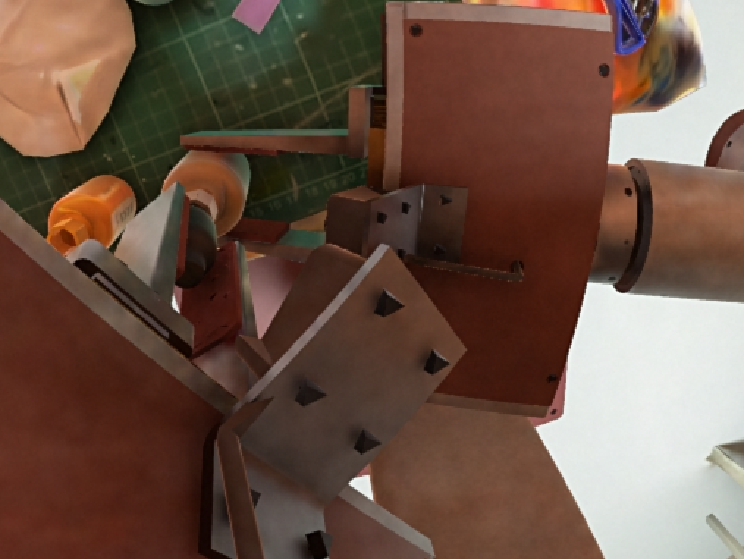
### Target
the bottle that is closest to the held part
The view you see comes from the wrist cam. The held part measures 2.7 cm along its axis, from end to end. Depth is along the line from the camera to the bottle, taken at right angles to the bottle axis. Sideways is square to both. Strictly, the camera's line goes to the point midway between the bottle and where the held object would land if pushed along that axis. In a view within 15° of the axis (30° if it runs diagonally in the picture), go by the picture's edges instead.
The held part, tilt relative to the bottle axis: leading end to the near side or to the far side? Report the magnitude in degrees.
near side, 3°

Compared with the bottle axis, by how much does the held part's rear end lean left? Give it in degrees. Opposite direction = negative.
-12

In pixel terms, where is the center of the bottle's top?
(192, 219)

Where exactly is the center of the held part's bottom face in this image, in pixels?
(186, 232)

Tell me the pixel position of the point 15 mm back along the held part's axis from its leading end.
(186, 254)

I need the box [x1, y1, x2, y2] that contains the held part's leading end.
[156, 204, 215, 257]

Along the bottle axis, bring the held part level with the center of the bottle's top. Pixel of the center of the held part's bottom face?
(193, 218)

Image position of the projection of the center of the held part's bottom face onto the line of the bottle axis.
(185, 232)
